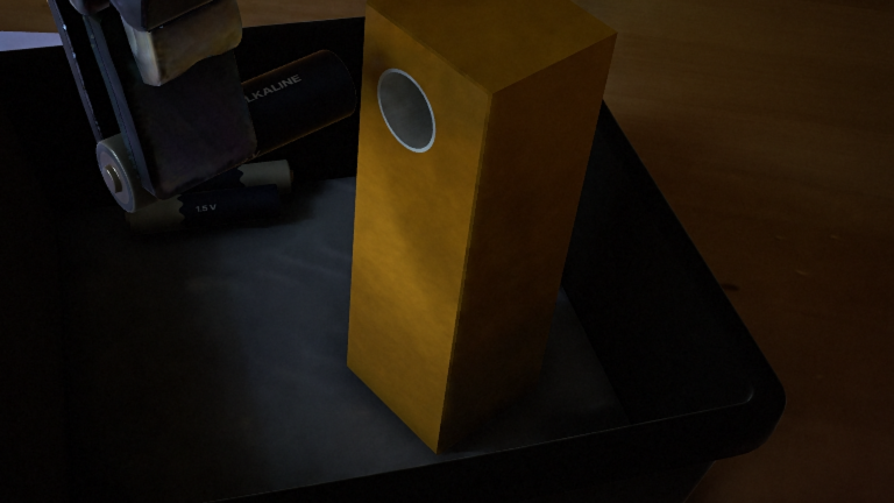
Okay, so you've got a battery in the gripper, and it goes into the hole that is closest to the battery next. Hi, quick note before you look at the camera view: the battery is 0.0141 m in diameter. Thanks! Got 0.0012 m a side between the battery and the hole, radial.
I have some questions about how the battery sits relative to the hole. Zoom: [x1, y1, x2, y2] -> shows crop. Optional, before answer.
[220, 0, 510, 290]
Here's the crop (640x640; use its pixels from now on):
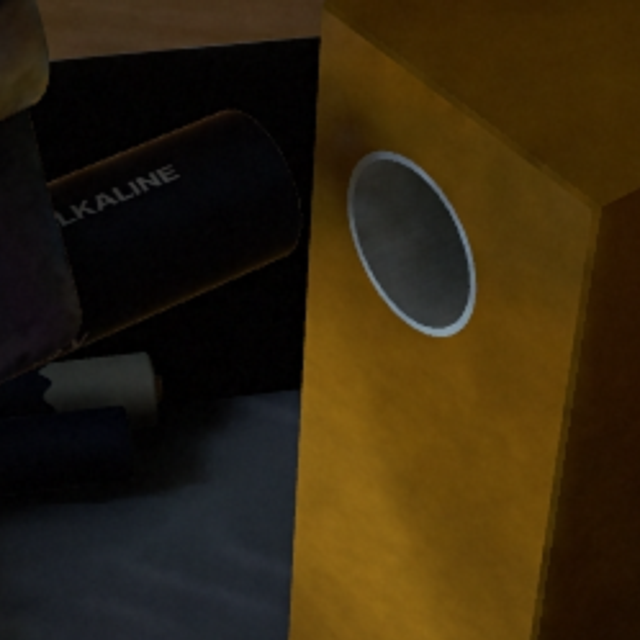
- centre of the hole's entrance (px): [410, 244]
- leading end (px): [258, 182]
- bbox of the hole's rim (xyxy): [352, 159, 470, 328]
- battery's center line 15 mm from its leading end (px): [118, 242]
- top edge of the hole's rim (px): [372, 161]
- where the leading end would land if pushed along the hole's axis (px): [336, 147]
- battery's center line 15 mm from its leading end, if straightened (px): [123, 242]
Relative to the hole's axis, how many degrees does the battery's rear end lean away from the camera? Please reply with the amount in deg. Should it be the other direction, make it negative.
3
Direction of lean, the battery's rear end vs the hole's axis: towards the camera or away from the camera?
away
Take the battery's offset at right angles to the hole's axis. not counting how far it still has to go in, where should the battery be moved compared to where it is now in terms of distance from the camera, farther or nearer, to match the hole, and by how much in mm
nearer, 4.5 mm
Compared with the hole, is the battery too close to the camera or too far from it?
Too far
